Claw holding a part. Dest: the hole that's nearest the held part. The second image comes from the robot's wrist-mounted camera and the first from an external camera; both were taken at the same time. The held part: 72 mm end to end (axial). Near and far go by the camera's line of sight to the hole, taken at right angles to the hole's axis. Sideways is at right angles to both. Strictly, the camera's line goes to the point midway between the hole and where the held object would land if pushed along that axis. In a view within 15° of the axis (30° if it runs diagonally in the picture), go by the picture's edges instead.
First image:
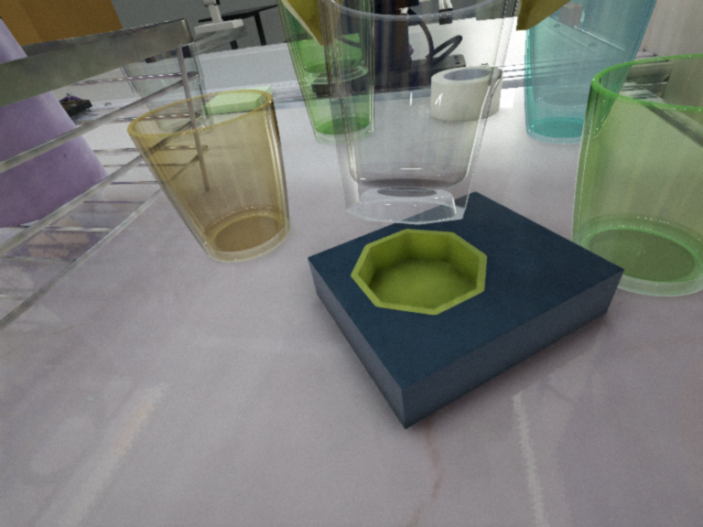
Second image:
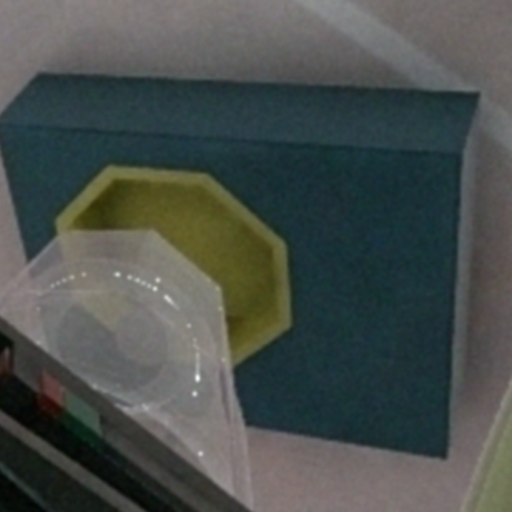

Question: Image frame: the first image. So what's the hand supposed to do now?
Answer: Swing the part's back end 5.0° left and 18.8° to the near side, pivoting on its leading end. Shift the part 4.3 mm right and 2.6 mm to the near side. Then push it straight in.
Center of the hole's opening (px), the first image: (418, 265)
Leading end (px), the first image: (405, 210)
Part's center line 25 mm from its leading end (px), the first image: (408, 142)
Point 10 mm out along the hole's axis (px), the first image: (417, 246)
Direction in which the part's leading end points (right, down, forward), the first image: [0.00, 0.94, 0.34]
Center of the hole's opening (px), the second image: (171, 272)
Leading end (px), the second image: (117, 328)
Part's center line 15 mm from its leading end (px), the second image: (105, 362)
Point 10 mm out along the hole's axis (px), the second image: (156, 299)
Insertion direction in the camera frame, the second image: [0.36, -0.61, 0.70]
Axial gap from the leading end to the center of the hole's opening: 26.1 mm
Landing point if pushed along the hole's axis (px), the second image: (160, 255)
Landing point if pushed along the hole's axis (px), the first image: (408, 262)
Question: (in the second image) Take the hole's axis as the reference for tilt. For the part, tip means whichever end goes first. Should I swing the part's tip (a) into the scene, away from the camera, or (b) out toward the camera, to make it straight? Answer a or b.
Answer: b
